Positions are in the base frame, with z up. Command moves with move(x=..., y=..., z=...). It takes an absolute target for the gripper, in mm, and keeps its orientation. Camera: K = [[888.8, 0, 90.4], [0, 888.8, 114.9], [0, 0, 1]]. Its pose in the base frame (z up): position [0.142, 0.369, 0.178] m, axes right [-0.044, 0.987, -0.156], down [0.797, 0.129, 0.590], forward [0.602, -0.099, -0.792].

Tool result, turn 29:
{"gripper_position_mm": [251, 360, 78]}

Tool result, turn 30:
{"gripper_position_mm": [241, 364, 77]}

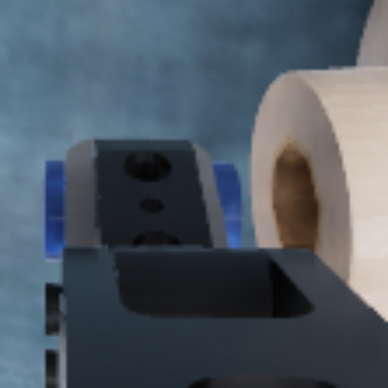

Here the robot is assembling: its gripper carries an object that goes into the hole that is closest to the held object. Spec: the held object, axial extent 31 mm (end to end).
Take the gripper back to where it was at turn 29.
move(x=251, y=360, z=78)
